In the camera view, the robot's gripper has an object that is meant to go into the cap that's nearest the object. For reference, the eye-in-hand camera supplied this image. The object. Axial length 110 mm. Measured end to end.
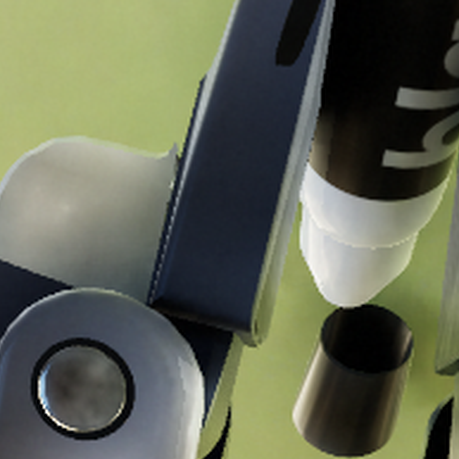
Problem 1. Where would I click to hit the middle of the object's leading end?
(346, 283)

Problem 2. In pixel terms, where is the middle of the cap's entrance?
(367, 338)

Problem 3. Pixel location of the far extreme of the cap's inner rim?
(375, 306)

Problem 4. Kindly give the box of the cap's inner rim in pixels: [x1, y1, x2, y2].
[321, 304, 412, 374]

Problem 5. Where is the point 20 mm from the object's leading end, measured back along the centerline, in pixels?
(367, 190)

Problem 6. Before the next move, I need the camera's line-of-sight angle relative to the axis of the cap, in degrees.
40

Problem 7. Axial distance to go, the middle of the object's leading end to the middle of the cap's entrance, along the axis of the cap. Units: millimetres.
17.8 mm

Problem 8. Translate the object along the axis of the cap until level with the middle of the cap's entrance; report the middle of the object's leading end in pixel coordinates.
(328, 359)

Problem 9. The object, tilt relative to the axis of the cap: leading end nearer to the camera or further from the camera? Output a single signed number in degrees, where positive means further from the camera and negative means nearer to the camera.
10

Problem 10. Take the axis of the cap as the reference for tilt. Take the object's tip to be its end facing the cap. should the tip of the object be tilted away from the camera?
no

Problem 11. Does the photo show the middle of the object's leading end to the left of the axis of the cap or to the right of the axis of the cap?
Left

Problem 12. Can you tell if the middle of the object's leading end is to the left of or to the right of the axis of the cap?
Left

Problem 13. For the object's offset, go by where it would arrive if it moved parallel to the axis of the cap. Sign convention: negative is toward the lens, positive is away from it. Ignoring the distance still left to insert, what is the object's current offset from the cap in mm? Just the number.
-6.3

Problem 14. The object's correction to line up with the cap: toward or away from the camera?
Away
